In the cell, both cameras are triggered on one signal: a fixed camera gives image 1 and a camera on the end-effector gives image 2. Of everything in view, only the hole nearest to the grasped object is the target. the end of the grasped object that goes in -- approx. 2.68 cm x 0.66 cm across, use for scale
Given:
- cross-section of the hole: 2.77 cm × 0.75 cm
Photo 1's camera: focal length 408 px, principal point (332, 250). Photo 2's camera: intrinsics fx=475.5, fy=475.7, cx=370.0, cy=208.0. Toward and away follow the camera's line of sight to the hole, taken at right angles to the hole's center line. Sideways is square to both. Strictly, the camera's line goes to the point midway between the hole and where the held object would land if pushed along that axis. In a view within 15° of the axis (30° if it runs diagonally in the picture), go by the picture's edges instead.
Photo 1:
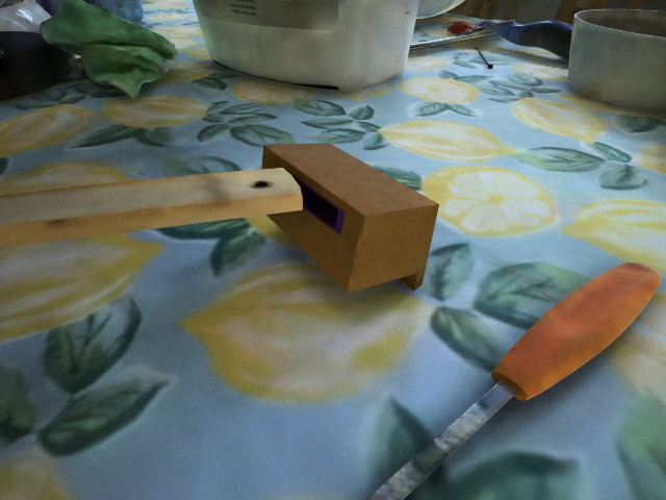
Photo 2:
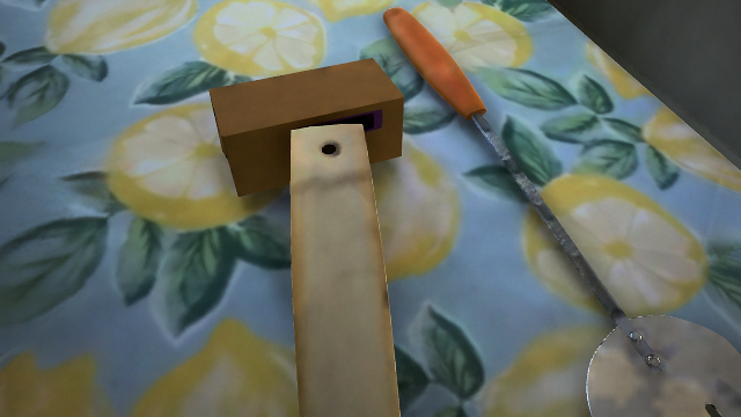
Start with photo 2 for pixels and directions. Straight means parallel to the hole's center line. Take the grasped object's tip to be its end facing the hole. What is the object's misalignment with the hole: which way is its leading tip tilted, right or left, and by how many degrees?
Right, 16 degrees
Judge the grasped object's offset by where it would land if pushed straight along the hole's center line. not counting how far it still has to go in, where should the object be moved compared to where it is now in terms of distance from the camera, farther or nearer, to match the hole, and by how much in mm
farther, 6 mm
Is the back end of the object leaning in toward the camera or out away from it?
away
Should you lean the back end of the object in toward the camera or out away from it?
toward
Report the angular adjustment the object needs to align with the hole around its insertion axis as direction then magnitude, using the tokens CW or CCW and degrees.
CW 2
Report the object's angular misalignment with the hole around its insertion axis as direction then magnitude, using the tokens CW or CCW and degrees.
CCW 2
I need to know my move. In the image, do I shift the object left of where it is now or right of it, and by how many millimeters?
Right of it, 5 mm
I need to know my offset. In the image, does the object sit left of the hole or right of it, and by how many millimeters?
Left of it, 5 mm
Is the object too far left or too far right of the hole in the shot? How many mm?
Left, 5 mm
